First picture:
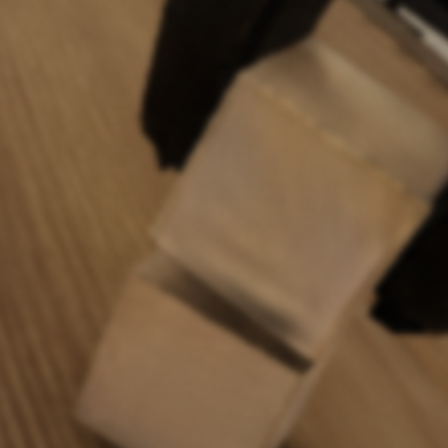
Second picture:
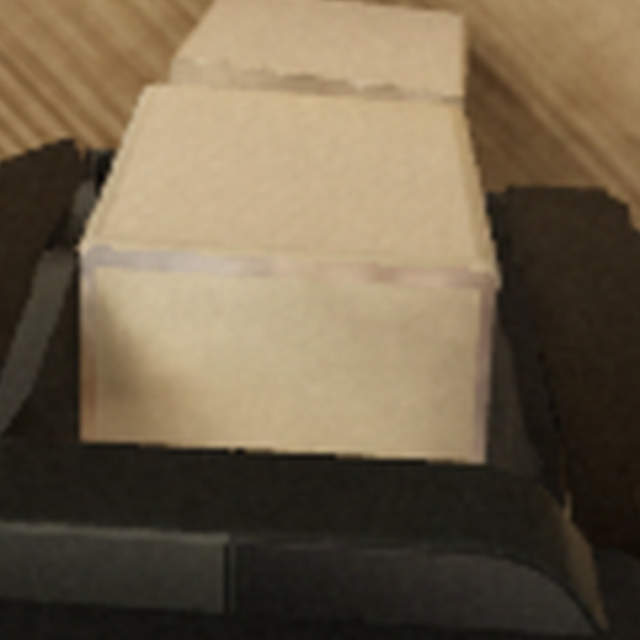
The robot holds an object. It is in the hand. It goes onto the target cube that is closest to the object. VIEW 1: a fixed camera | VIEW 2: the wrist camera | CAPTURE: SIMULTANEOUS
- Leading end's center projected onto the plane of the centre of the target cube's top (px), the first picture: (252, 289)
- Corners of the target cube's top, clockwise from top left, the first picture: (128, 268), (210, 213), (359, 304), (304, 377)

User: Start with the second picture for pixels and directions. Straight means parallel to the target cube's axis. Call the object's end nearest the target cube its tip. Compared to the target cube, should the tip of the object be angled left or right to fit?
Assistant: Right.

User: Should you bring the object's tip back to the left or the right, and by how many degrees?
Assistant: The right, 6°
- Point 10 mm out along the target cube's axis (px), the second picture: (289, 260)
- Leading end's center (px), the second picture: (298, 242)
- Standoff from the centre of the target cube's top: 5.4 mm
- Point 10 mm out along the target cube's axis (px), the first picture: (278, 234)
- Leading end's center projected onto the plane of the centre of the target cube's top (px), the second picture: (305, 217)
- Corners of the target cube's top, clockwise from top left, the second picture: (167, 57), (467, 94), (441, 371), (148, 325)
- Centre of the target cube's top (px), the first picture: (251, 287)
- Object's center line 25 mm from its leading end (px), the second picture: (285, 413)
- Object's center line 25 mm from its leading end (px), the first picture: (351, 131)

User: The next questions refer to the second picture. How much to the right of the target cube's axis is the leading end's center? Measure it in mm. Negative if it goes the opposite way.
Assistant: +0.3
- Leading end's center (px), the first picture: (265, 261)
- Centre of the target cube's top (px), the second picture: (303, 213)

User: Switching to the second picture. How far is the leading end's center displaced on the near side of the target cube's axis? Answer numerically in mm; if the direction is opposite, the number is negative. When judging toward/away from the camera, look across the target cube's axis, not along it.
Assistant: -0.4

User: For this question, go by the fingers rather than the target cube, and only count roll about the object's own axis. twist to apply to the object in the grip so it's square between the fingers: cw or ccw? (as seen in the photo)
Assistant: ccw

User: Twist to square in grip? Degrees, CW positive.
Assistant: -2°

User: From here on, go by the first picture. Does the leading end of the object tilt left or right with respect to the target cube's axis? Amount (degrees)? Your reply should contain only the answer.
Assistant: Left, 5°

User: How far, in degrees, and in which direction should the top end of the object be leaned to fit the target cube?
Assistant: 5° to the left
